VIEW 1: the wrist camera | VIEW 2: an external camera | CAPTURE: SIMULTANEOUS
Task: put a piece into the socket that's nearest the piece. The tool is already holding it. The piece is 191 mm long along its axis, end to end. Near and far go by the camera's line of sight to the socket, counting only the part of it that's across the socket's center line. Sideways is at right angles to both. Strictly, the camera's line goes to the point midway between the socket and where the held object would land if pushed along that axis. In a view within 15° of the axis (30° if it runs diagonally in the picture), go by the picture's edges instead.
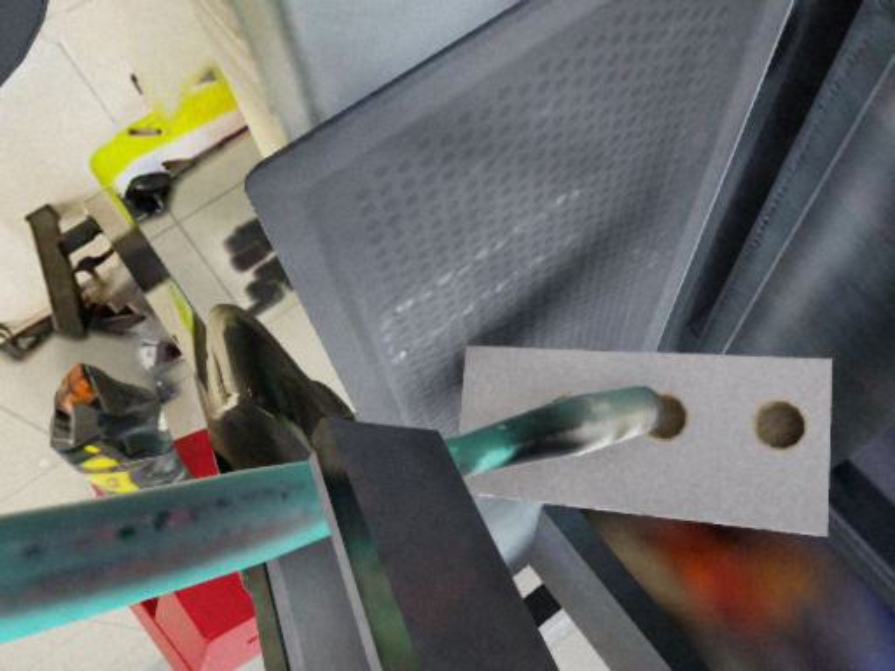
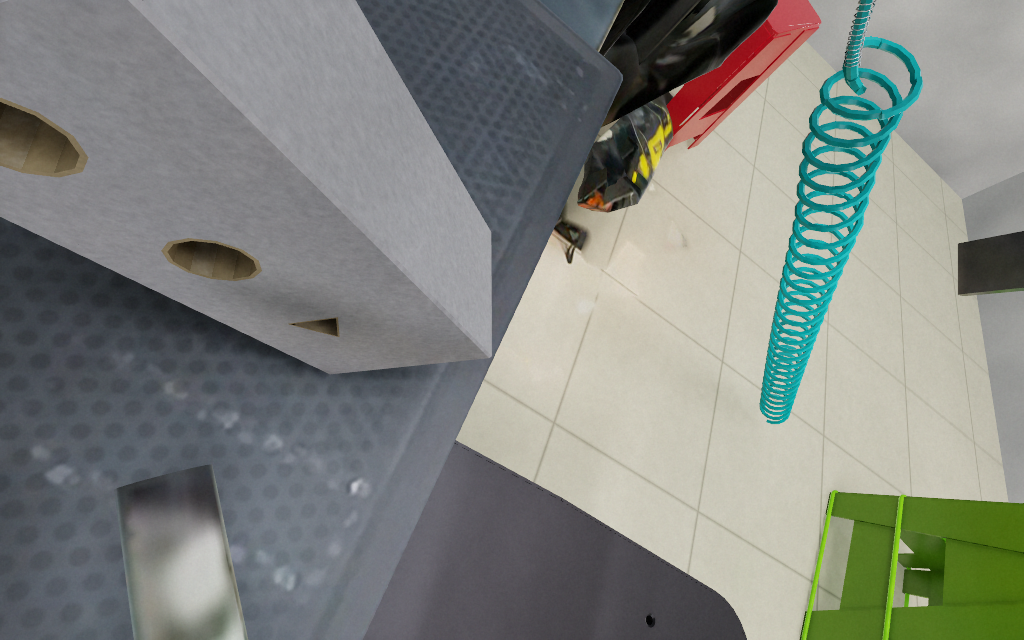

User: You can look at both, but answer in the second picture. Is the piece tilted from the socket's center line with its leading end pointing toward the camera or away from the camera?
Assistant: toward
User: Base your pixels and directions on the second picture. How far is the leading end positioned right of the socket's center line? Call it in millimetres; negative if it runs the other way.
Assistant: -0.3
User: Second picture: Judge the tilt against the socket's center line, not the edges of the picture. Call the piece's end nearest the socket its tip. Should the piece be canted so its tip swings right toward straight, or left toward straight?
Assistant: Right
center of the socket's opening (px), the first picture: [663, 416]
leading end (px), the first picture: [642, 408]
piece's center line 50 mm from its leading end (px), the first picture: [521, 437]
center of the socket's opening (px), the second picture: [213, 261]
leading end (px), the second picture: [165, 475]
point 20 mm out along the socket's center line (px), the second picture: [186, 387]
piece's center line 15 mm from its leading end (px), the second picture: [183, 593]
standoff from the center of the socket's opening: 32.0 mm
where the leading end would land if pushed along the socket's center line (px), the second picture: [211, 260]
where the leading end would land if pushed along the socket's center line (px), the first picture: [663, 416]
